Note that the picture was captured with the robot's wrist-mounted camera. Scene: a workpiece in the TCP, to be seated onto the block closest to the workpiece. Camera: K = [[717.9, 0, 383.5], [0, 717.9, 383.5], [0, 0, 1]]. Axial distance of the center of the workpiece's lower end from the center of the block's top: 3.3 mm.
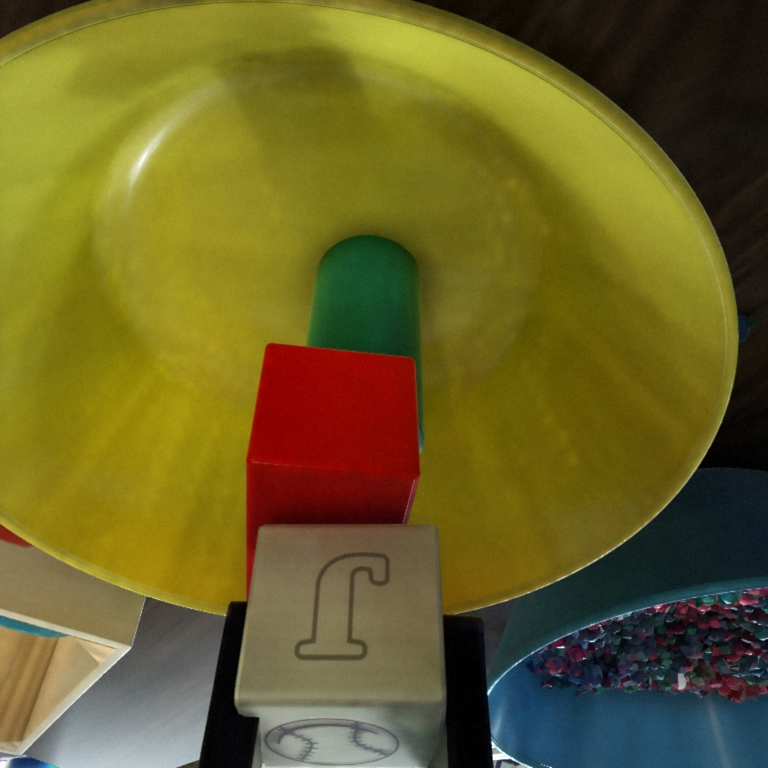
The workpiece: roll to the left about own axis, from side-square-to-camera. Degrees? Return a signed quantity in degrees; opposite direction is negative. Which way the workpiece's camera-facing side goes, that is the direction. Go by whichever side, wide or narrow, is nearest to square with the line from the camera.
+5

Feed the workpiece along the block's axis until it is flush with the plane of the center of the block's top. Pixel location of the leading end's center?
(353, 550)

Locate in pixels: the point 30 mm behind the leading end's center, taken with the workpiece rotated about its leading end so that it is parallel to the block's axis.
(343, 737)

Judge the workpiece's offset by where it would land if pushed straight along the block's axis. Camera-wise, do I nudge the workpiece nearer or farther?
farther

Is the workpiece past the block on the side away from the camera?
No

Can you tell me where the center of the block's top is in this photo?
(320, 564)

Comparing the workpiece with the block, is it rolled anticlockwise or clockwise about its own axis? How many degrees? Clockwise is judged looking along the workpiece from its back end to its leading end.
anticlockwise, 9°

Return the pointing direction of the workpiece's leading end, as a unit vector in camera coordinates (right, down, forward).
[0.01, -0.71, 0.70]

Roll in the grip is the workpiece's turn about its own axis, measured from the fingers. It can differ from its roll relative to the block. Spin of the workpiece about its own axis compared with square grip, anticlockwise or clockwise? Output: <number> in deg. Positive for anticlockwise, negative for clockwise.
+7

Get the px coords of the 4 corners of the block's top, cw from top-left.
(244, 458), (422, 476), (376, 641), (244, 631)

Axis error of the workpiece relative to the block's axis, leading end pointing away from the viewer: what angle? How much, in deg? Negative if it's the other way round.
-1

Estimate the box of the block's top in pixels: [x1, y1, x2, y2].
[244, 458, 422, 641]

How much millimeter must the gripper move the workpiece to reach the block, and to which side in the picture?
6.1 mm to the left

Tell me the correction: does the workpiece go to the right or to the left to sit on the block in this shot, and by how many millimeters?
To the left, 6.1 millimeters
